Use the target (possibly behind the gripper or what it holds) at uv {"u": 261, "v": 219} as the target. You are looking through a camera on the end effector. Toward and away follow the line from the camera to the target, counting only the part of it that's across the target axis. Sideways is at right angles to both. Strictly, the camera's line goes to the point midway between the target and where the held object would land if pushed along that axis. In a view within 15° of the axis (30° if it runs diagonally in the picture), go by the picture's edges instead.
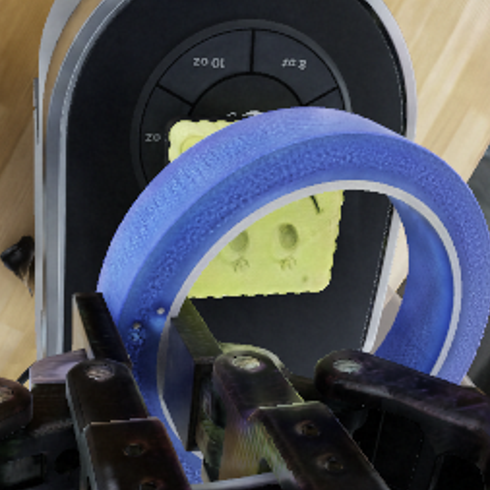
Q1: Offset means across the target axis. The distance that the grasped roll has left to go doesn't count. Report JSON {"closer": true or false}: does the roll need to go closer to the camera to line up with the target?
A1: {"closer": true}

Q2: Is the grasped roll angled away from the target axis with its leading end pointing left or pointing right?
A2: Left

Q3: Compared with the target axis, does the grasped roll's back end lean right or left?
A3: Right

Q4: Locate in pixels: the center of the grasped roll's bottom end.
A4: (284, 299)

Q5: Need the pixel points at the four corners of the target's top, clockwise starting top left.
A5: (179, 135), (353, 133), (329, 292), (167, 301)

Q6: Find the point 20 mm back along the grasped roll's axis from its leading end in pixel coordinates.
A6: (314, 335)

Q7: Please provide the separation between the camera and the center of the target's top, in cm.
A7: 20.8 cm

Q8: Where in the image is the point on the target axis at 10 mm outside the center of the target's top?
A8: (272, 234)

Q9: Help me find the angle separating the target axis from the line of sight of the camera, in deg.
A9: 30°

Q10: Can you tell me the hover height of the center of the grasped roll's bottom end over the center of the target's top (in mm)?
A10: 22.1 mm

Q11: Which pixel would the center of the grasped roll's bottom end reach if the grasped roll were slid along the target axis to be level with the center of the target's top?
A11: (261, 261)

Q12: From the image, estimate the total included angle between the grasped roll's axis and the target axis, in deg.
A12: 4°
